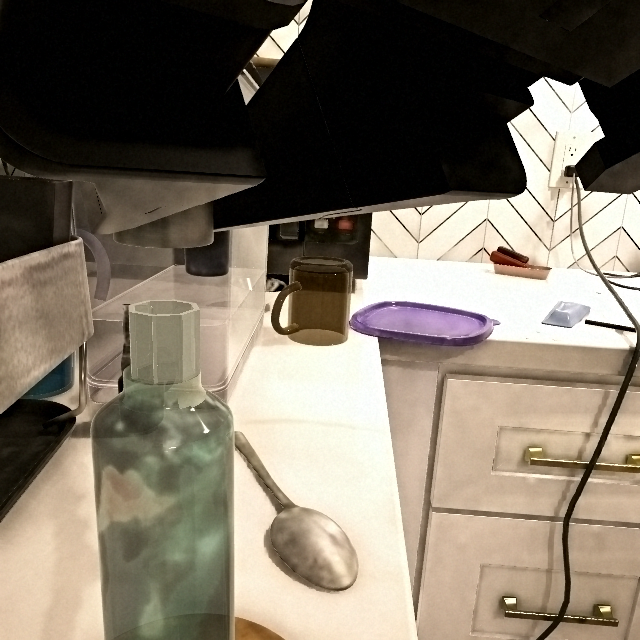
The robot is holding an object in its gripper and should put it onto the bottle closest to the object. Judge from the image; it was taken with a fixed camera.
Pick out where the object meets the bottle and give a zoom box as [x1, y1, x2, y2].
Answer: [80, 190, 260, 370]
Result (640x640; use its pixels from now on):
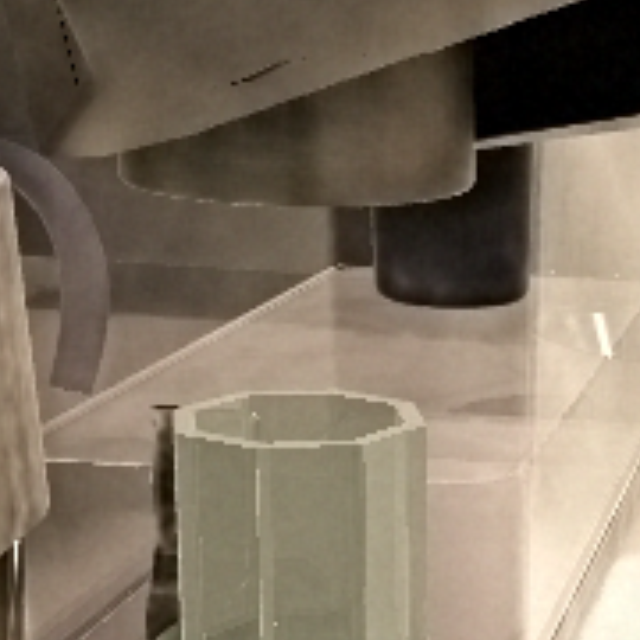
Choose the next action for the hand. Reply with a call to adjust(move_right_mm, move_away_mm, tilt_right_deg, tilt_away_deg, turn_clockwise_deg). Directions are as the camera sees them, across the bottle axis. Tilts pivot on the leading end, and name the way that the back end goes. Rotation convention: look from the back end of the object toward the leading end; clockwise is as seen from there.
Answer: adjust(-0.4, 3.0, 0, 1, 0)
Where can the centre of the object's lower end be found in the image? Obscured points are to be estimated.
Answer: (300, 181)
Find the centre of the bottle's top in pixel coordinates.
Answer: (299, 416)
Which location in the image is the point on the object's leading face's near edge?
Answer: (301, 208)
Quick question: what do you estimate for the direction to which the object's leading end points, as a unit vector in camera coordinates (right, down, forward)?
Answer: [-0.06, 0.96, 0.28]
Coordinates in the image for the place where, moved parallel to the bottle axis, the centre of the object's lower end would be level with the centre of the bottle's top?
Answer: (305, 427)
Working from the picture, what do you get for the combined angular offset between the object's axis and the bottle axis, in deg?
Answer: 1
